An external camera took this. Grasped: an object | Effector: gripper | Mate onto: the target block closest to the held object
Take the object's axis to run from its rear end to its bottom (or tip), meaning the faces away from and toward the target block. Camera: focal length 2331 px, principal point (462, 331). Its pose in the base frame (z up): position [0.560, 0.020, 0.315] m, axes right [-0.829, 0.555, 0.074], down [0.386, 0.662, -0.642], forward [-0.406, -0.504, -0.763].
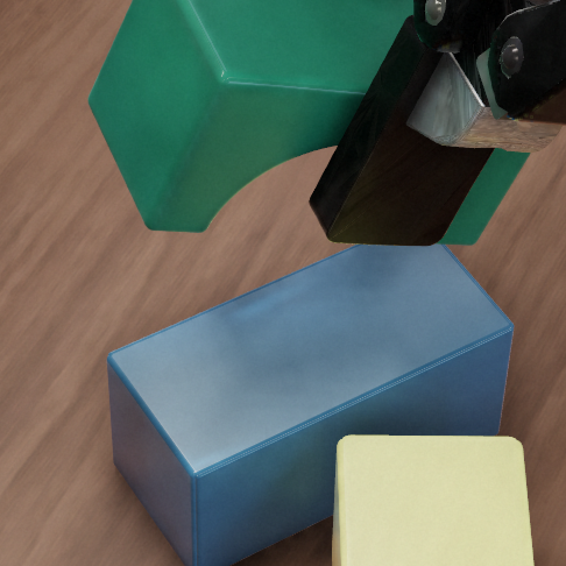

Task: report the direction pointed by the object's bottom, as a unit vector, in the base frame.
[0.40, -0.07, -0.91]

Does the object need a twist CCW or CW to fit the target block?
It needs a 10° twist CCW.

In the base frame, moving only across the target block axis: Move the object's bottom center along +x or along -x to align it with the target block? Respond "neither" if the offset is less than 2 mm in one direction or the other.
+x

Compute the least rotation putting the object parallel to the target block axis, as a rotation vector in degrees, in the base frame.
[4, 24, 0]

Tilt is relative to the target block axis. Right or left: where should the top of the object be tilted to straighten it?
left

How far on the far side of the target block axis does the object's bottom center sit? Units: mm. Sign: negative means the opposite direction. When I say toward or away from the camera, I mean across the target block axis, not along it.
12.8

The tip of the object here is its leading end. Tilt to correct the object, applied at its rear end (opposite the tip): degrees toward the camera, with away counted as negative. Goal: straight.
9°

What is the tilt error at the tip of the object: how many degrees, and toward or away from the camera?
9° toward the camera

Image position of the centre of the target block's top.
(313, 339)

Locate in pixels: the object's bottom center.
(284, 177)

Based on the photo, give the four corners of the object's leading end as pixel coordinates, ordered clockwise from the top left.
(82, 100), (405, 127), (476, 249), (144, 234)

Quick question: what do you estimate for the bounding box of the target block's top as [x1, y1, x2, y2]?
[100, 212, 520, 480]

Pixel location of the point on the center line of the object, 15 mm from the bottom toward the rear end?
(323, 105)

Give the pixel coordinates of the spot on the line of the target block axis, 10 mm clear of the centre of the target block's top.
(314, 298)

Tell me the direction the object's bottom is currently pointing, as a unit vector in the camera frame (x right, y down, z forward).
[-0.44, 0.69, 0.57]

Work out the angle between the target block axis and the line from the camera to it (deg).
40

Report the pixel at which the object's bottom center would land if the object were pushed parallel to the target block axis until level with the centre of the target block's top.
(282, 277)
